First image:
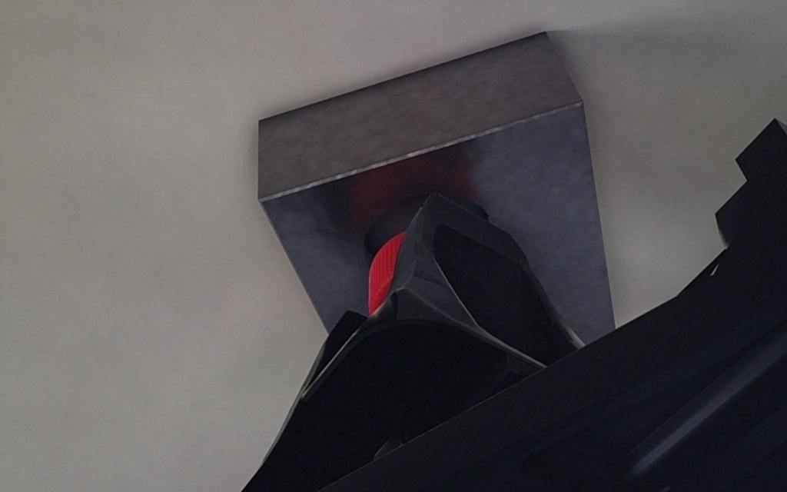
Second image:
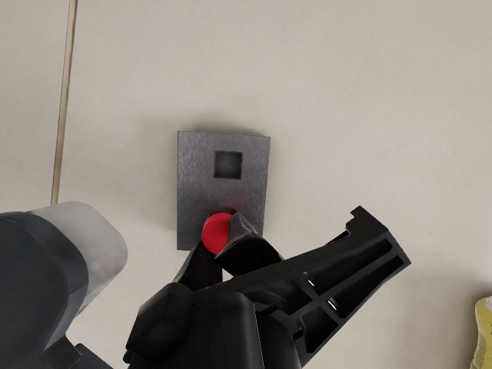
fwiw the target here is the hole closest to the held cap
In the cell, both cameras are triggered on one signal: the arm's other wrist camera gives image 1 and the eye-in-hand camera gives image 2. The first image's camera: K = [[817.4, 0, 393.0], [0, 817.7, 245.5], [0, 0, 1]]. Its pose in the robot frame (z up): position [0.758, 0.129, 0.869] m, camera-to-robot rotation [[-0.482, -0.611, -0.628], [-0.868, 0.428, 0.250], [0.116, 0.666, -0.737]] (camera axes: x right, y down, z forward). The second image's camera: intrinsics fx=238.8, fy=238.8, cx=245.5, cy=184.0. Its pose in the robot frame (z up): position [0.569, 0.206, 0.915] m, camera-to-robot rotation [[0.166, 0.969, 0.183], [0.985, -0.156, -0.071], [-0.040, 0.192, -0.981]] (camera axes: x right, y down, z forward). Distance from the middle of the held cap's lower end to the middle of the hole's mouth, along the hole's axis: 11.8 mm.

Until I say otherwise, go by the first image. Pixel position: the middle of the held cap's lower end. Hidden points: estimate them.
(437, 278)
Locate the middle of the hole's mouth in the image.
(429, 244)
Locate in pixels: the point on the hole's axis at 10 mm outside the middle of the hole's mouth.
(435, 273)
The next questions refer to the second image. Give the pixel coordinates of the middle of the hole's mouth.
(224, 224)
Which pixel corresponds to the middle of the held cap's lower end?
(222, 230)
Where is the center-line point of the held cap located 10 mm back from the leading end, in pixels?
(222, 237)
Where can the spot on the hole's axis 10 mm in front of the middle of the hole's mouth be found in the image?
(223, 229)
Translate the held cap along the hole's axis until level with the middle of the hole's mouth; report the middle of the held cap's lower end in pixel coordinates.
(224, 225)
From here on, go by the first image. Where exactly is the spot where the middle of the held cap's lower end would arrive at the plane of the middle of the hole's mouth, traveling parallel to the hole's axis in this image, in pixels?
(429, 243)
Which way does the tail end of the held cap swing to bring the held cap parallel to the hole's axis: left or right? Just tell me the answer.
right
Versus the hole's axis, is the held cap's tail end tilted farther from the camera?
no
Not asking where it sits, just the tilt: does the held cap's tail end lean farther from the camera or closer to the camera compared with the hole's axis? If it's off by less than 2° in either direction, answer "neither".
closer
